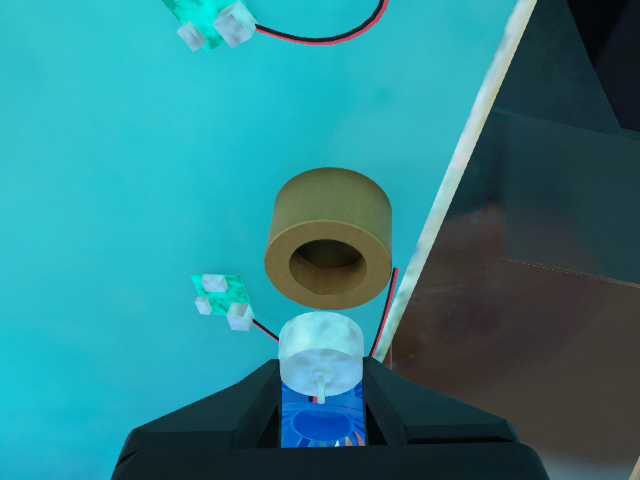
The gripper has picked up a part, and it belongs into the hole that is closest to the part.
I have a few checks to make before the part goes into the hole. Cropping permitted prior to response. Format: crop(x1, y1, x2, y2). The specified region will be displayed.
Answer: crop(170, 170, 460, 460)
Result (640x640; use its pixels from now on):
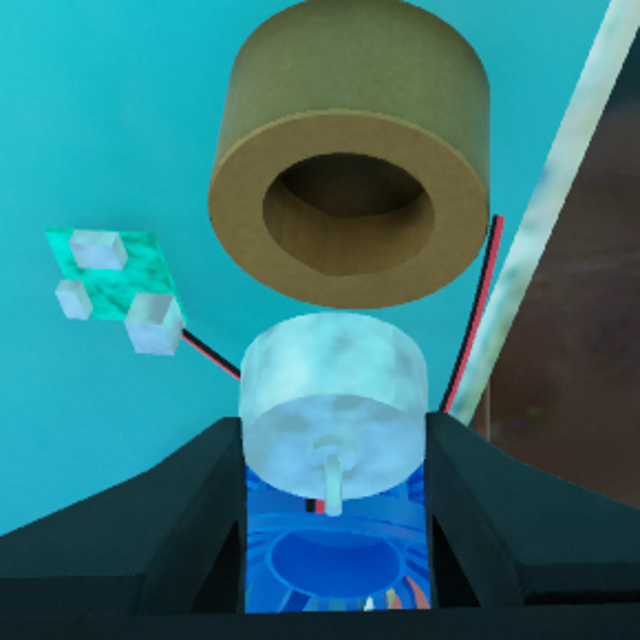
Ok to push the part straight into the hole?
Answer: Not yet. Tilt the part's back end 4° left, pivoting on its leading end. Then push it straight in.
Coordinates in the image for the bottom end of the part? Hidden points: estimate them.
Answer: (333,371)
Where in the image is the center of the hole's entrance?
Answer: (347,217)
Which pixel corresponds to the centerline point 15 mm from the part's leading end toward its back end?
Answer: (333,469)
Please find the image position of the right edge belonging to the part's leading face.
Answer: (426,375)
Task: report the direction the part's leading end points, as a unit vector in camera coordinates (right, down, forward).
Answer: [0.00, -0.70, 0.72]
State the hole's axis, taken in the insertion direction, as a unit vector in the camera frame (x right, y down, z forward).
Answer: [0.08, -0.68, 0.73]
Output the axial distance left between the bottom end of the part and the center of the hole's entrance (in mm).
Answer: 28
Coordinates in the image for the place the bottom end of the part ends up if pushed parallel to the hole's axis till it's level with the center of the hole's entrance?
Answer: (348,219)
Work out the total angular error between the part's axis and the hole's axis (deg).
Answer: 4
